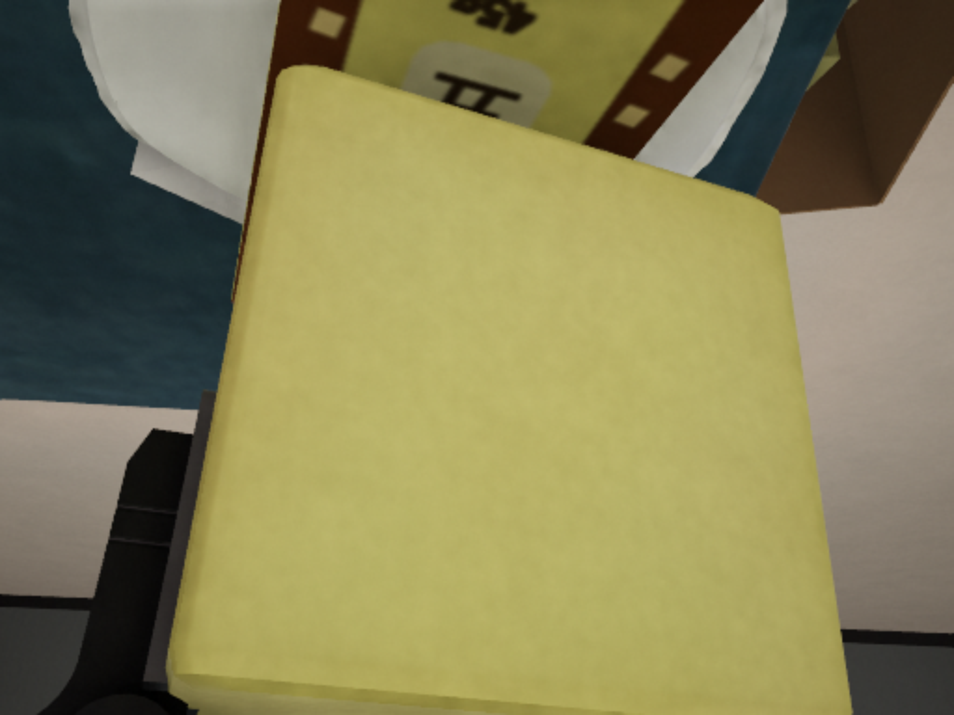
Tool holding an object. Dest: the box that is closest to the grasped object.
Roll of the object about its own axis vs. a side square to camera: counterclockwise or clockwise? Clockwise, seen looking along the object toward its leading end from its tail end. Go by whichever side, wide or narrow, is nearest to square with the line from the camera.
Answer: Clockwise

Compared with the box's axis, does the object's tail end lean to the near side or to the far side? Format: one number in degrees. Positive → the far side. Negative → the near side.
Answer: -0.4

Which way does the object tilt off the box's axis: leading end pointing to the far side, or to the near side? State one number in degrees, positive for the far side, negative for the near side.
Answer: 0.4

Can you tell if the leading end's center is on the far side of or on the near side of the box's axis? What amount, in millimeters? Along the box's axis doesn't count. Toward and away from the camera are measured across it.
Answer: 5.8 mm to the near side

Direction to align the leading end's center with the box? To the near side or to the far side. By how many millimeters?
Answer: 5.8 mm to the far side
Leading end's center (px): (468, 266)
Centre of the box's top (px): (424, 189)
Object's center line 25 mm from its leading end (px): (459, 403)
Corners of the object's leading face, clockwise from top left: (291, 51), (781, 192), (568, 386), (238, 320)
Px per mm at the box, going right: 5.5
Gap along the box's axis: 19.3 mm
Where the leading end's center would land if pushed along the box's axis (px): (474, 174)
